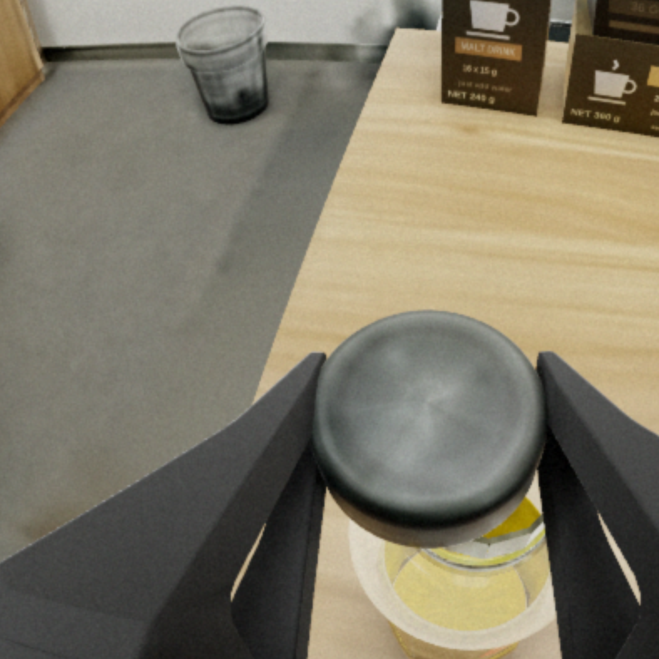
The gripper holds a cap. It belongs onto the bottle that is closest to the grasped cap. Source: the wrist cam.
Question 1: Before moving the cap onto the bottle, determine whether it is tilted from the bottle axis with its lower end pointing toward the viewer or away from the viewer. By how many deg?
Away, 1°
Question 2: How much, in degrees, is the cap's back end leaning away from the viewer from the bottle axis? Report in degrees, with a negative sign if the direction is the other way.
-1
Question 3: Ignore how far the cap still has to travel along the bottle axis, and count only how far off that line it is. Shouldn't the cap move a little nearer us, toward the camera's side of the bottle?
No
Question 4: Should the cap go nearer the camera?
No
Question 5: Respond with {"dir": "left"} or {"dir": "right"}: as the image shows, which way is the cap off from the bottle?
{"dir": "left"}
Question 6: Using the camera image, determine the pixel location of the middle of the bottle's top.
[487, 466]
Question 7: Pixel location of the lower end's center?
[428, 443]
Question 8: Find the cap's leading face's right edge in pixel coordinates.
[538, 451]
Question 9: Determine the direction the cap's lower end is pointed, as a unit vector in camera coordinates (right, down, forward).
[0.00, 0.68, 0.73]
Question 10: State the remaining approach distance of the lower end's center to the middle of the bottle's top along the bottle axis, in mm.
19.1 mm
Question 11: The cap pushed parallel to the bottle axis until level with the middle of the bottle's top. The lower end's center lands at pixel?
[429, 477]
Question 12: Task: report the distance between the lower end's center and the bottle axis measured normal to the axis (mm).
12.9 mm
